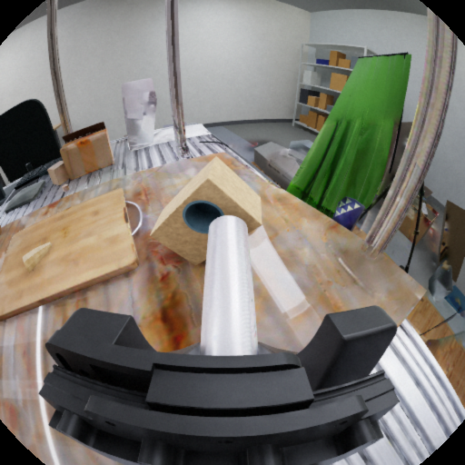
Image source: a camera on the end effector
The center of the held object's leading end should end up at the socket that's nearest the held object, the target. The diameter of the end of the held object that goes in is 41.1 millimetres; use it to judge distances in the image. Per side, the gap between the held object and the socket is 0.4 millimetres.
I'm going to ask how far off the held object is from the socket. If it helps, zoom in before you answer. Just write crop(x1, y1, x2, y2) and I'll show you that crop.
crop(130, 190, 330, 390)
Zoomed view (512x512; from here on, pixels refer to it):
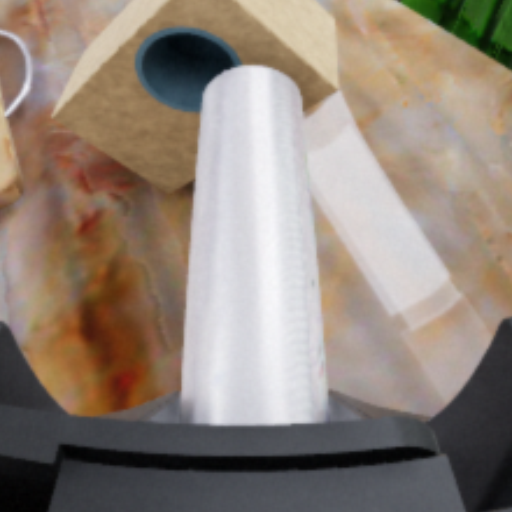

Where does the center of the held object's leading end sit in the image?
(252, 101)

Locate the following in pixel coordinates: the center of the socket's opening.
(188, 72)

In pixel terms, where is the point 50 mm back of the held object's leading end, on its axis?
(252, 201)

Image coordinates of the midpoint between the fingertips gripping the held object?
(250, 402)

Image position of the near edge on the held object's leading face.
(262, 64)

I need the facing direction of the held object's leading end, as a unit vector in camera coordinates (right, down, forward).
[-0.02, -0.71, 0.71]

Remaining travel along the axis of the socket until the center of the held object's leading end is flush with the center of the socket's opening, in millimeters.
12 mm

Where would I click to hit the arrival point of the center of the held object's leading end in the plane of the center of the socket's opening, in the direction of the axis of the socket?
(254, 82)

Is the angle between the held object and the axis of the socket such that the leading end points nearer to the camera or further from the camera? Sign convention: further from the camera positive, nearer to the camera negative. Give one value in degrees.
0

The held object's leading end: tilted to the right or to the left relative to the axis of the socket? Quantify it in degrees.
left, 6°

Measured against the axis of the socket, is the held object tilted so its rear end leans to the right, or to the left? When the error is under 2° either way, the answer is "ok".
right

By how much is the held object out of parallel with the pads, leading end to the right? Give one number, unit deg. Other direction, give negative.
0
